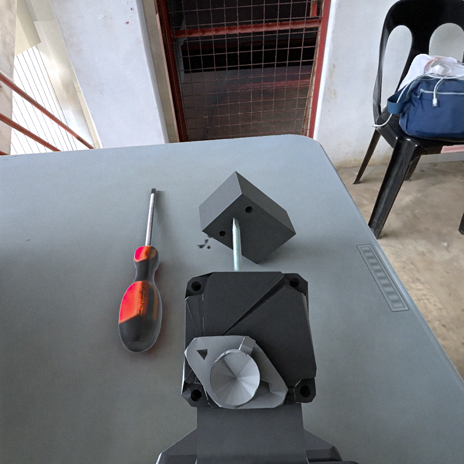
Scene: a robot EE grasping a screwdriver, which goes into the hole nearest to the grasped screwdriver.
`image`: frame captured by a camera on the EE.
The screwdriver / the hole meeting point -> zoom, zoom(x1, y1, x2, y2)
zoom(180, 180, 280, 280)
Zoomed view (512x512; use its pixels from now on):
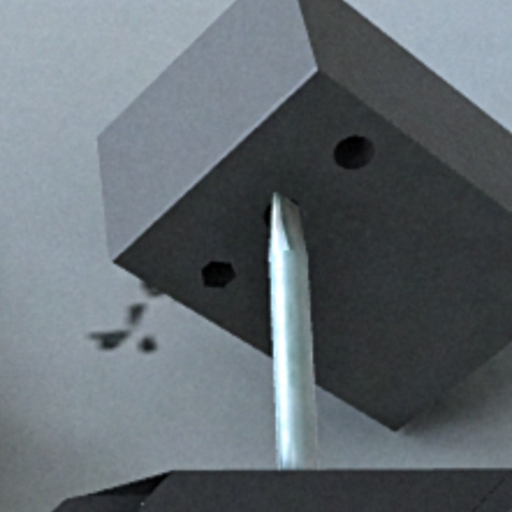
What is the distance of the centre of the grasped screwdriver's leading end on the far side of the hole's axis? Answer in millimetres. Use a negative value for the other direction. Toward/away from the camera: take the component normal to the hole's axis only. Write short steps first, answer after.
Leading end at [285, 200], hole at [283, 215]
Gap along the axis ≈ 2.2 mm
Pushed straight in, it lands at [283, 191]
Its miss has a component of 22.6 px towards the camera
Scale that way ≈ 4.74 px/mm
Offset = 22.6 / 4.74 = 4.8 mm
=> -4.8
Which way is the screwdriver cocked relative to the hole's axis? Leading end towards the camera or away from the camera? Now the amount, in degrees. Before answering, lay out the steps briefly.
If it were straight, the screwdriver would be seen about 40° from end-on
It's seen about 49° from end-on
Its rear end leans 49 - 40 = 9° away from the camera, so its leading end points towards the camera
=> Towards, 9 degrees
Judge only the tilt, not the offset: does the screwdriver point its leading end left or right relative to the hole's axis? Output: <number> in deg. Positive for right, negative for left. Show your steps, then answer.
Leading end at [285, 200]
30 mm back along its center line: [292, 353]
If it were straight, that would be at [315, 328]
The difference has a component of 28.6 px left
At about 6.78 px/mm, that's 28.6 / 6.78 = 4.2 mm
Its rear end leans asin(4.2 / 30) = 8° that way, so its leading end points right
=> 8
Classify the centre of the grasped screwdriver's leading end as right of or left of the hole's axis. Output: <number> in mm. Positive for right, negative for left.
0.9
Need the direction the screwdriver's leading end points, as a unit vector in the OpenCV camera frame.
[-0.03, -0.78, 0.62]
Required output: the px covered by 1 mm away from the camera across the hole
4.7
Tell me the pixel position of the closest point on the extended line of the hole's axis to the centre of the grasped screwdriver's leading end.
[285, 223]
